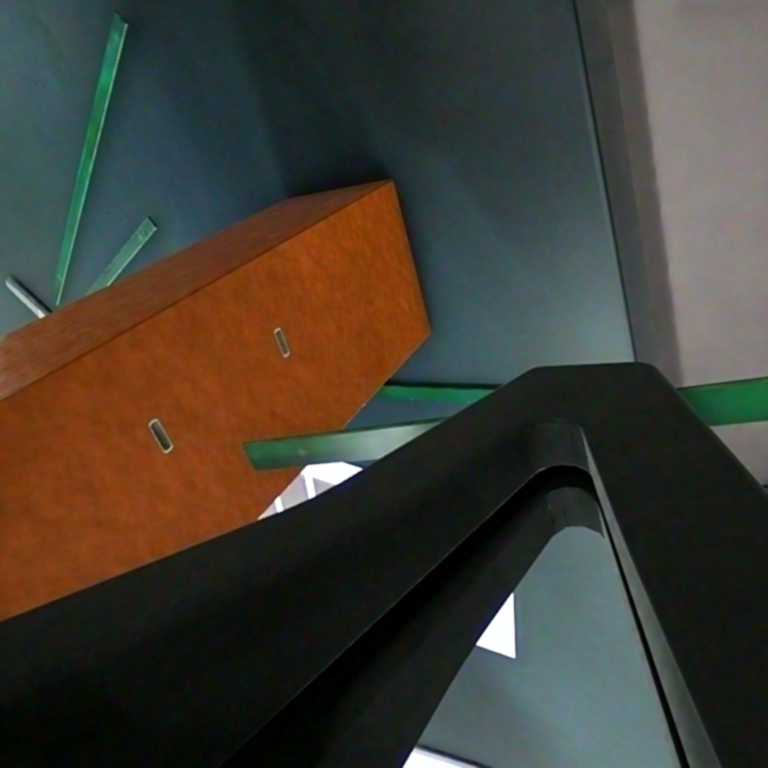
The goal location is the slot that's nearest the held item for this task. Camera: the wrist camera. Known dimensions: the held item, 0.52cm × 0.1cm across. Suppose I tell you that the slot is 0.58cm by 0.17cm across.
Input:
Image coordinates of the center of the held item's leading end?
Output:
(250, 456)
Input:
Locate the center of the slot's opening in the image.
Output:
(160, 436)
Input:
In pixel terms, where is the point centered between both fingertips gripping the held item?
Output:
(595, 393)
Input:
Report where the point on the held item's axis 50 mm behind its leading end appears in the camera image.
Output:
(608, 416)
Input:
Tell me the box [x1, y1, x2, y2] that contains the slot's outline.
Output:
[149, 419, 172, 452]
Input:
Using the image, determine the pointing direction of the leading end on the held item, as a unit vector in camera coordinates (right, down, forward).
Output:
[-0.90, 0.14, 0.40]
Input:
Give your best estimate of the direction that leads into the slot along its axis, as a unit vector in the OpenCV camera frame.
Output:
[-0.83, -0.05, 0.56]
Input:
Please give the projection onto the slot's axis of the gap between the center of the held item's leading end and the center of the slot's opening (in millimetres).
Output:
22.6 mm
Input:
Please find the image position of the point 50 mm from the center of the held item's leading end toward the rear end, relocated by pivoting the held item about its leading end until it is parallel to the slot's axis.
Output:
(602, 522)
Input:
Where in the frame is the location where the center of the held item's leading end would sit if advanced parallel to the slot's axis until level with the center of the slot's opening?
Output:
(160, 439)
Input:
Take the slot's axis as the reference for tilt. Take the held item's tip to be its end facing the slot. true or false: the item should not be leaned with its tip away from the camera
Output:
false
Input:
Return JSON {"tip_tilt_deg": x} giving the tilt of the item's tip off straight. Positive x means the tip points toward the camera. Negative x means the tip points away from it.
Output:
{"tip_tilt_deg": 7}
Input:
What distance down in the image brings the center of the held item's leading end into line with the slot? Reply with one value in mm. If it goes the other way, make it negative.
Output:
-0.7
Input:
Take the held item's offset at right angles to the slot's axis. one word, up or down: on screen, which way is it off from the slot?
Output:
down
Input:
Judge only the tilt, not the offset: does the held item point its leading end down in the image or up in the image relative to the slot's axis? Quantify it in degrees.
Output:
Down, 13 deg
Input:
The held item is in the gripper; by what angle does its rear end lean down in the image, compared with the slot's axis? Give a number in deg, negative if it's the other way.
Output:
-13
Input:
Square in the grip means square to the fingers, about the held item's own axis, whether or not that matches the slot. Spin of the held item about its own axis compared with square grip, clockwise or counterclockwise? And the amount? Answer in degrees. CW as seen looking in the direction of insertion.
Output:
Clockwise, 1 deg
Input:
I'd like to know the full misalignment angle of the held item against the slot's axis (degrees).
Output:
15 deg
